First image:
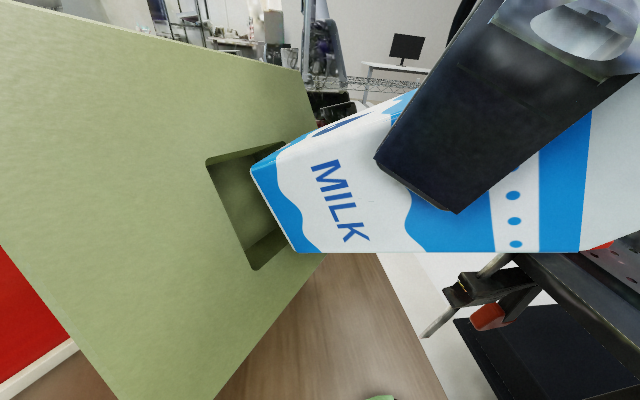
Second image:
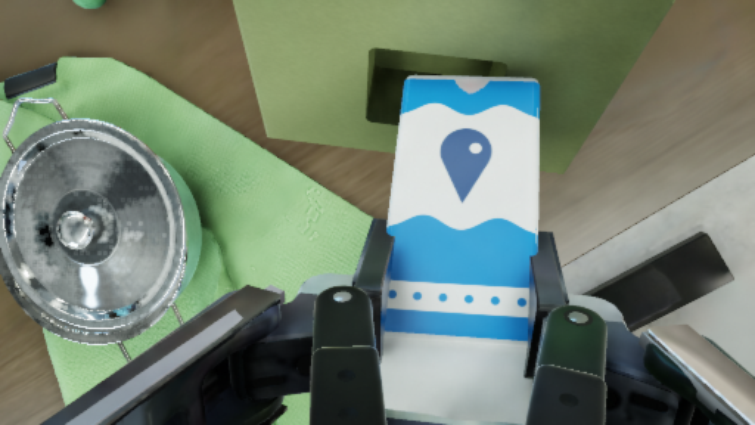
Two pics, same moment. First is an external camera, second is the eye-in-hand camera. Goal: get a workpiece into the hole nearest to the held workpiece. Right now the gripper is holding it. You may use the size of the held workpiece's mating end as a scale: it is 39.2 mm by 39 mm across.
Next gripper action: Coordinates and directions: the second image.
Roll the workpiece 10° clockwise, as seen from its back end. Shift the workpiece 13 mm left and 3 mm toward the camera. Then guide it straight in.
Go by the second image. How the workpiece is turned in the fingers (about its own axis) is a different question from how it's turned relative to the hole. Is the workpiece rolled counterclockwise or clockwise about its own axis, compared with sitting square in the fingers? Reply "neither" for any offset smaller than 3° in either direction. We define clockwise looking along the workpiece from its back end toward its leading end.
Counterclockwise
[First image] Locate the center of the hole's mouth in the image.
(271, 197)
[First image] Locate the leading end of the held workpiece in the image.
(295, 191)
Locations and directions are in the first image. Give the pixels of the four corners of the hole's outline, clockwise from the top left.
(200, 158), (285, 140), (314, 220), (254, 273)
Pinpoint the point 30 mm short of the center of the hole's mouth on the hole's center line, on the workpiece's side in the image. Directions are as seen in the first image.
(338, 183)
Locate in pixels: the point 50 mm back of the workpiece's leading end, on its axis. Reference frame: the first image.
(419, 164)
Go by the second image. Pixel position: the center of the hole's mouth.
(430, 95)
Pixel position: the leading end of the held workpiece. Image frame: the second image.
(470, 108)
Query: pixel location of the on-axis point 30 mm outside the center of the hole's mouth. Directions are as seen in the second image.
(421, 180)
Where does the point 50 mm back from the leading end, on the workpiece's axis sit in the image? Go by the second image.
(460, 259)
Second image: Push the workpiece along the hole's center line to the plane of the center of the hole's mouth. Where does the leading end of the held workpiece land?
(470, 104)
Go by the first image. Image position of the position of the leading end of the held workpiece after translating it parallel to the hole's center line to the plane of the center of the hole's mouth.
(292, 191)
